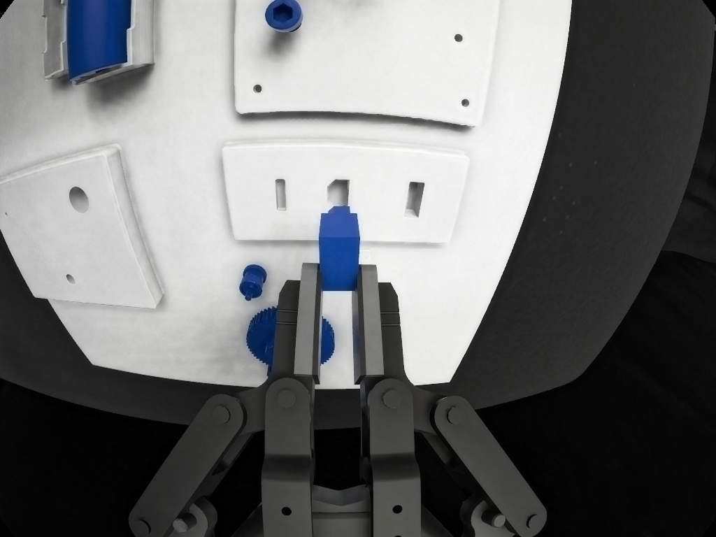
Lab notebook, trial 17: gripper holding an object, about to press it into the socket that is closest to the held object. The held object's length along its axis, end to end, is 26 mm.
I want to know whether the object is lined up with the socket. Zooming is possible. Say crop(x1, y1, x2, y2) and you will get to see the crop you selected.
crop(270, 160, 420, 310)
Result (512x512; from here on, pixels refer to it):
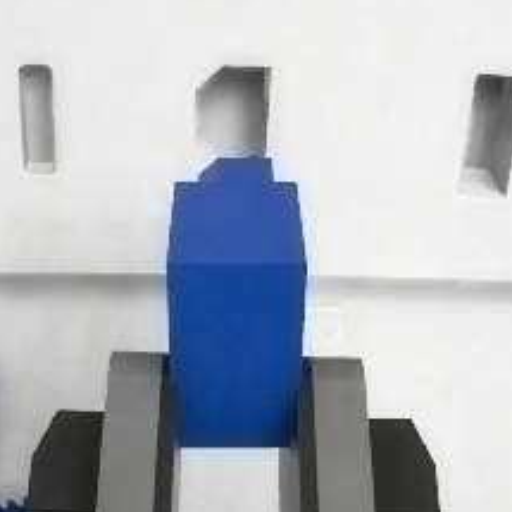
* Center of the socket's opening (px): (230, 129)
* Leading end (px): (234, 223)
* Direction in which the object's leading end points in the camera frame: [-0.06, -0.60, 0.80]
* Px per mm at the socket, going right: 7.2
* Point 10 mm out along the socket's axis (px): (232, 159)
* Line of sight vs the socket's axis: 24 degrees
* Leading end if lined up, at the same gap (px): (235, 236)
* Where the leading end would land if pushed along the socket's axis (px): (229, 118)
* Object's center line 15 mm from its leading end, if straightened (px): (237, 296)
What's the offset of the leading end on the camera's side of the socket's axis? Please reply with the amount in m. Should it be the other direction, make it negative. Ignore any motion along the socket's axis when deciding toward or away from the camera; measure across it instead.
0.0016
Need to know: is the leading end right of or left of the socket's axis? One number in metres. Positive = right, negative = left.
-0.0001
